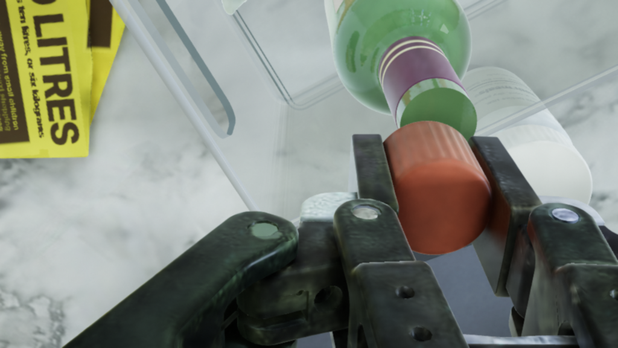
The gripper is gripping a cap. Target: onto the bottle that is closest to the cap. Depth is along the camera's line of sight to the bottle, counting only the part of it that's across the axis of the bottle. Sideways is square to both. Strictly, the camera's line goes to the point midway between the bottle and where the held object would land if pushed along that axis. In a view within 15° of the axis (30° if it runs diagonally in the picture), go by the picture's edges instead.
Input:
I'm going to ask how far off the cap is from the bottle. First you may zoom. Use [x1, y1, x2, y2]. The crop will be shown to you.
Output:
[320, 30, 540, 250]
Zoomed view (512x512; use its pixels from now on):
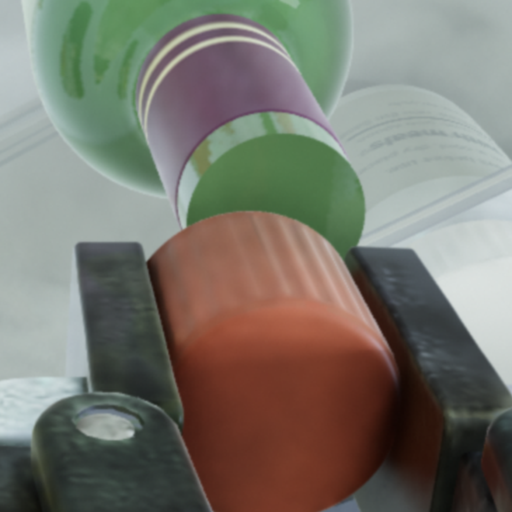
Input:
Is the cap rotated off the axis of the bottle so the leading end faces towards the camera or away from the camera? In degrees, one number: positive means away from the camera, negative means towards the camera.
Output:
0
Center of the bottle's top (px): (275, 219)
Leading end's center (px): (239, 317)
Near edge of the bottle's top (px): (243, 140)
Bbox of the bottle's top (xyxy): [186, 133, 365, 301]
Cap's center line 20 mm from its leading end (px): (273, 410)
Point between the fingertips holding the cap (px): (231, 332)
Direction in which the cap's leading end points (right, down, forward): [-0.01, -0.44, 0.90]
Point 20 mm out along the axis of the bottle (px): (309, 291)
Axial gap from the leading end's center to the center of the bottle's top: 20 mm
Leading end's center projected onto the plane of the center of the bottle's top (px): (211, 241)
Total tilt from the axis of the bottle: 0°
